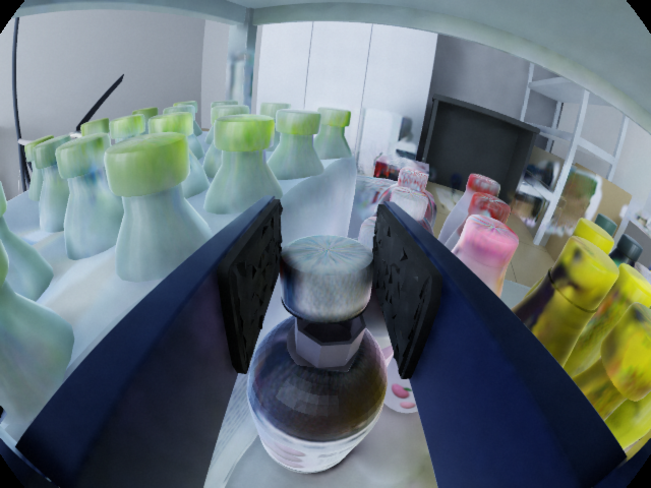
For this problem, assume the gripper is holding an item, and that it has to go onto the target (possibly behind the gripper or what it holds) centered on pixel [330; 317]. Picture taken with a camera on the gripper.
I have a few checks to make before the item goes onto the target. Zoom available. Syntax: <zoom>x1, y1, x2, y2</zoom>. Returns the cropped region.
<zoom>240, 210, 420, 390</zoom>
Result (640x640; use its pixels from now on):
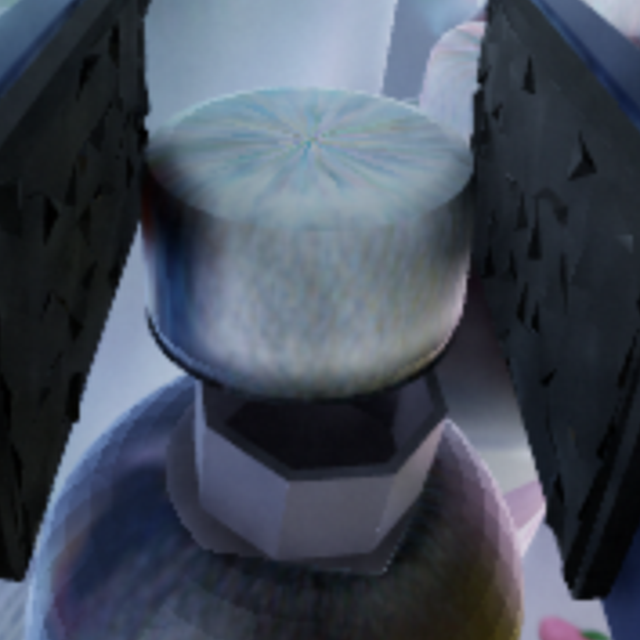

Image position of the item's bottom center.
(303, 303)

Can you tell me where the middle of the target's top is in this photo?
(321, 381)

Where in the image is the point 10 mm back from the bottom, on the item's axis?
(306, 218)

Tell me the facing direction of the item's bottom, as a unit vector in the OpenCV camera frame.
[-0.03, 0.91, 0.40]

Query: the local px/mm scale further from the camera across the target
7.2

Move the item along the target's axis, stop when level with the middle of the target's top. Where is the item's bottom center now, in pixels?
(296, 346)

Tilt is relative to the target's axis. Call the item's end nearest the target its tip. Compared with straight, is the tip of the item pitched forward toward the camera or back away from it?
The tip is pitched forward toward the camera.

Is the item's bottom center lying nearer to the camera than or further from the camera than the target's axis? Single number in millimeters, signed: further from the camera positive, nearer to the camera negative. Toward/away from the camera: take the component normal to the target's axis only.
4.4
